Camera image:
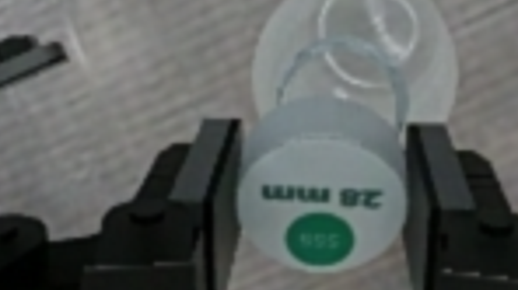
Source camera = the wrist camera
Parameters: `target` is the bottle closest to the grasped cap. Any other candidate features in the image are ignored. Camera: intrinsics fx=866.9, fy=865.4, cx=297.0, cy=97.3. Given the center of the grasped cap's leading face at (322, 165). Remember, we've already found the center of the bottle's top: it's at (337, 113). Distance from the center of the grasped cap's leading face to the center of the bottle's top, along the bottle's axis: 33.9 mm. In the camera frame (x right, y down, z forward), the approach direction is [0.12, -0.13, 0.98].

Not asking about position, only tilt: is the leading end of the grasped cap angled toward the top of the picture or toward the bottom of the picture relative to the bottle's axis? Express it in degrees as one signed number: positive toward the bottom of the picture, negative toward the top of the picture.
-23
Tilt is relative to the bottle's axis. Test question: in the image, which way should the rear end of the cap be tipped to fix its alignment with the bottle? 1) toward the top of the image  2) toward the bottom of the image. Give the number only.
1
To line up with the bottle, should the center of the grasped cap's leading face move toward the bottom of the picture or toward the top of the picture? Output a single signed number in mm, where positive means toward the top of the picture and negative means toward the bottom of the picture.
+5
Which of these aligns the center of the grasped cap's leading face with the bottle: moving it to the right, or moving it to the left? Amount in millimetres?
0 mm
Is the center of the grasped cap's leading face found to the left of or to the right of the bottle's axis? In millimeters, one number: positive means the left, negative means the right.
0
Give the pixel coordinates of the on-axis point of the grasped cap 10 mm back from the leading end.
(321, 197)
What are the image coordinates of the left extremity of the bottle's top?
(279, 112)
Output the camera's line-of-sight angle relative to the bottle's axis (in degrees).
9°
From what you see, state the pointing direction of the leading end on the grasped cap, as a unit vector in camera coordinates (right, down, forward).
[0.04, -0.51, 0.86]
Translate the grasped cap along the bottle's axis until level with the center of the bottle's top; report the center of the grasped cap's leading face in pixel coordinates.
(336, 134)
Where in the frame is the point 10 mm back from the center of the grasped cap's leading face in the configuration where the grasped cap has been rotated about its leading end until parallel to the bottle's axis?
(317, 177)
